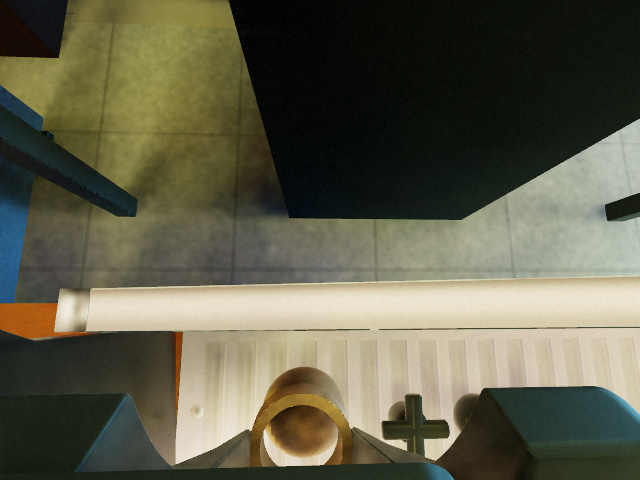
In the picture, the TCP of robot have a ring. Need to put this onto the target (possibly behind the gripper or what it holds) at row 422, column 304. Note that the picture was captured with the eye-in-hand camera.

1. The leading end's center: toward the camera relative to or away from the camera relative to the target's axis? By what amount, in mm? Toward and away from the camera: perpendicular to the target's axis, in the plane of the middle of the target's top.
away, 3 mm

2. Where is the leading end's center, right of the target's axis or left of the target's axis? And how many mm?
left, 2 mm

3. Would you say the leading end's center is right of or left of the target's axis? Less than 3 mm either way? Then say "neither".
neither

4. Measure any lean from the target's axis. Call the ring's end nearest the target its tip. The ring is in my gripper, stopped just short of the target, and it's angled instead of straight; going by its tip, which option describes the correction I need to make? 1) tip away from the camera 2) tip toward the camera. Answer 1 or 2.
1

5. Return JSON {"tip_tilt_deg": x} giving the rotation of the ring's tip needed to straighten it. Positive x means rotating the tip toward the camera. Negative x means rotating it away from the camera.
{"tip_tilt_deg": -3}

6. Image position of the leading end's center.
(301, 433)

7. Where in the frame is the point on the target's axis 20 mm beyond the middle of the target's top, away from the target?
(305, 438)

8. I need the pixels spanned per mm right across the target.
2.3

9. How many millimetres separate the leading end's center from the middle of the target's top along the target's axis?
2 mm

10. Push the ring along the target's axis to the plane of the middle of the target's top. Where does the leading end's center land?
(301, 431)
